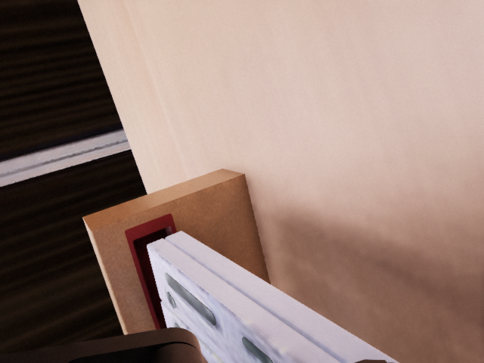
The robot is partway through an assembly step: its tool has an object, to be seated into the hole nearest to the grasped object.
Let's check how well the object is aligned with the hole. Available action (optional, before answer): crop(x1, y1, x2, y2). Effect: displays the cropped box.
crop(100, 113, 350, 363)
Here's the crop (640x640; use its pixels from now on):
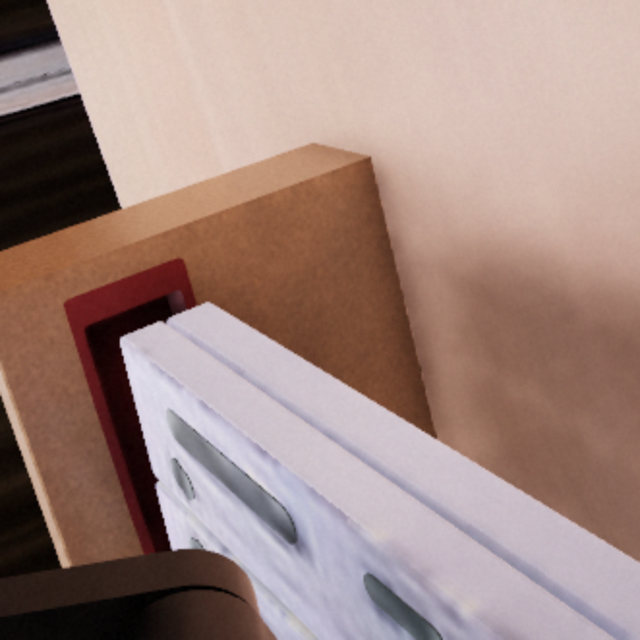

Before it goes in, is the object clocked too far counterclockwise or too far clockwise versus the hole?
clockwise

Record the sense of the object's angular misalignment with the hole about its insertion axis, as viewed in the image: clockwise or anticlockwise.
clockwise

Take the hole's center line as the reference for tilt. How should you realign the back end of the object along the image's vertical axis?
Tilt it up

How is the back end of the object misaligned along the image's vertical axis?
Tilted down

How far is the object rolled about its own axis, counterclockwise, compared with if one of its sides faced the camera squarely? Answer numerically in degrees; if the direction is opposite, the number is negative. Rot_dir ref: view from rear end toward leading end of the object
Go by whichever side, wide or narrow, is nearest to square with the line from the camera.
-29

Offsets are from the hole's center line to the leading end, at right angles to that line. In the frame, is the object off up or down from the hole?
up

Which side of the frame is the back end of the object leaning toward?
Right

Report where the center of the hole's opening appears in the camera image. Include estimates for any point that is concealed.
(172, 439)

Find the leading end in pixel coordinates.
(194, 450)

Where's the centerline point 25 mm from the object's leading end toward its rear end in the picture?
(254, 503)

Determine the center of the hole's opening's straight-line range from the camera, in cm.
23.5 cm

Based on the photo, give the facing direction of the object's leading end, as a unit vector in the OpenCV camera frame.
[-0.56, -0.17, 0.81]

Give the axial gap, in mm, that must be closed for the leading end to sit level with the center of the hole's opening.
14.9 mm

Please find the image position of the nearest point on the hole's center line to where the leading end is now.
(195, 465)

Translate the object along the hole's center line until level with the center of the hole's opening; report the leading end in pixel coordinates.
(172, 425)

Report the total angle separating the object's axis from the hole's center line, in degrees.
7
